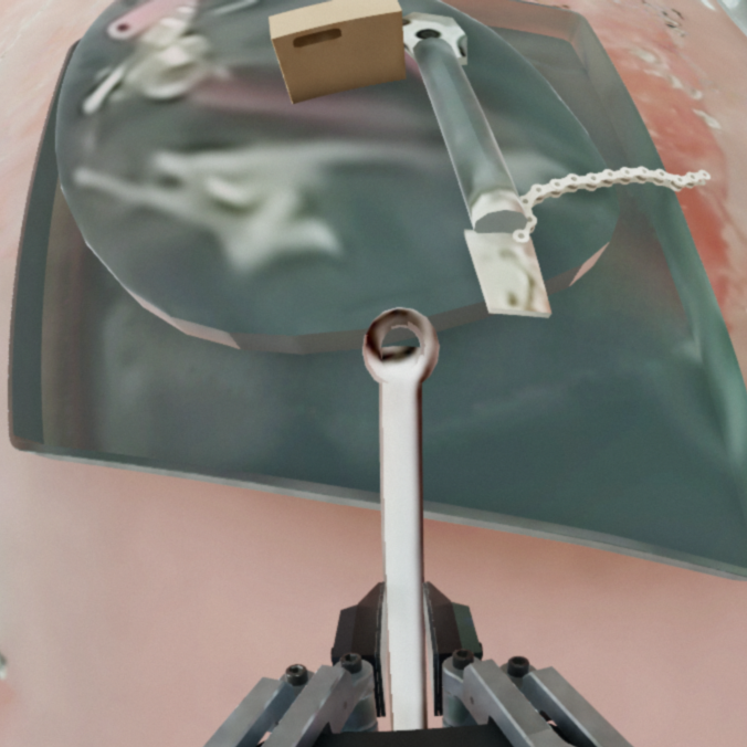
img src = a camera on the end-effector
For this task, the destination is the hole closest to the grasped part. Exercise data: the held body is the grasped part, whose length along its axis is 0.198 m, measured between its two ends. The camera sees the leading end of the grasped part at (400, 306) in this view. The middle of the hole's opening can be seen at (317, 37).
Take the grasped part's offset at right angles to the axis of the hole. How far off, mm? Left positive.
-7.6 mm
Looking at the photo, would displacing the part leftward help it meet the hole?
Yes
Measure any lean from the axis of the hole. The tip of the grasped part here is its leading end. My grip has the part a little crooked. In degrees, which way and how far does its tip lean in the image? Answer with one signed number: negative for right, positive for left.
-13°
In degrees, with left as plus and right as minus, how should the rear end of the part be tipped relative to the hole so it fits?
-13°
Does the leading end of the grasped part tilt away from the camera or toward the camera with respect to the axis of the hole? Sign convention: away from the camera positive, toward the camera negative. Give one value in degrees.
-11
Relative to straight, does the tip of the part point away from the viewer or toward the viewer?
toward
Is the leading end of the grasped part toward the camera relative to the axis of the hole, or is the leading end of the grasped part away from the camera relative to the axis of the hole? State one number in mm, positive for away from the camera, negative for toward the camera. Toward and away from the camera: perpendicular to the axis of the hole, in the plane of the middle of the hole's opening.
-13.3
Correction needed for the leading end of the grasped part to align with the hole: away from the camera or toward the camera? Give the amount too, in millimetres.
away, 13.3 mm
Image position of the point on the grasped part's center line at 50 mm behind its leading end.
(399, 449)
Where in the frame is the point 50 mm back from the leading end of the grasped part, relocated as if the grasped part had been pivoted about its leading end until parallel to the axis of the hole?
(433, 441)
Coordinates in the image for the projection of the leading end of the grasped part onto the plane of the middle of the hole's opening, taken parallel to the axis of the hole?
(327, 17)
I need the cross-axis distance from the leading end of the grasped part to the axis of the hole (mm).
15.3 mm
